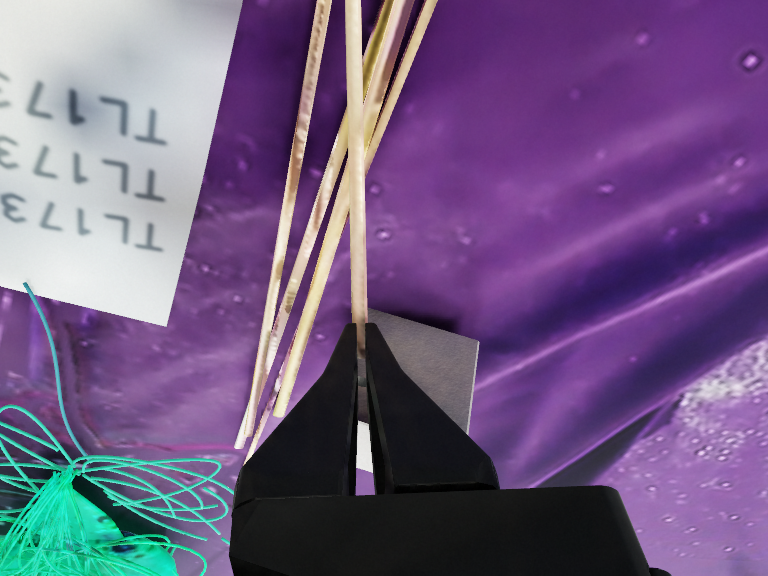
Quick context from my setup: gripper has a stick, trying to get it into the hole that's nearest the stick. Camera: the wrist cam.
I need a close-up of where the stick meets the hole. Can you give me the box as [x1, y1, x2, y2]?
[270, 290, 420, 440]
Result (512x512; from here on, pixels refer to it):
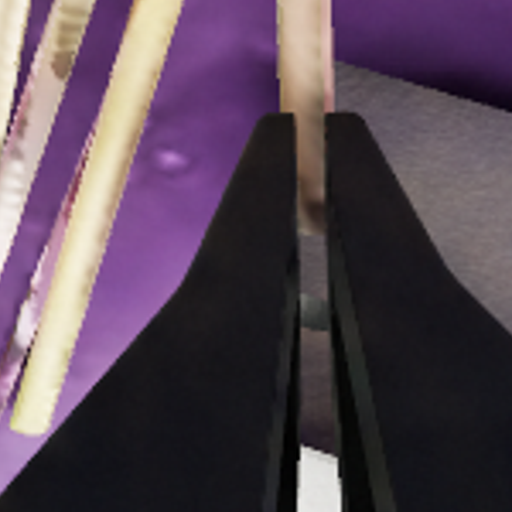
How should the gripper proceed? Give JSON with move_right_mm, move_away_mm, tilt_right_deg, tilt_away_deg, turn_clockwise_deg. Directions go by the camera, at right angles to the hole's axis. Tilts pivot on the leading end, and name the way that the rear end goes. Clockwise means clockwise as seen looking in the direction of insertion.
{"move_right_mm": 2.2, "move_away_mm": 0.1, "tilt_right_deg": 11, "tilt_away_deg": -2, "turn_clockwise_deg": 0}
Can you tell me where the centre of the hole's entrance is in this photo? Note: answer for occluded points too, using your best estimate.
(310, 312)
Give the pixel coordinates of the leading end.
(309, 224)
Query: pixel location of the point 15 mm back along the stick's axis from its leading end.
(306, 99)
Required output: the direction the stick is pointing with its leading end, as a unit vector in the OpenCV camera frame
[-0.01, 0.82, 0.57]
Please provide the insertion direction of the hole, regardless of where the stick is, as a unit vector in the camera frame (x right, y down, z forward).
[-0.20, 0.77, 0.61]
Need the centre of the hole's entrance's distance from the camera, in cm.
19.5 cm
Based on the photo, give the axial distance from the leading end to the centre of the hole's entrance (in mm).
11.6 mm
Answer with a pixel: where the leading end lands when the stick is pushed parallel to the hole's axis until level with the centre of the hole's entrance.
(288, 307)
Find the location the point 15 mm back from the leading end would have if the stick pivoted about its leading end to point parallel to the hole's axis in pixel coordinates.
(338, 107)
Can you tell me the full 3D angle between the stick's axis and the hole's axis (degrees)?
11.5°
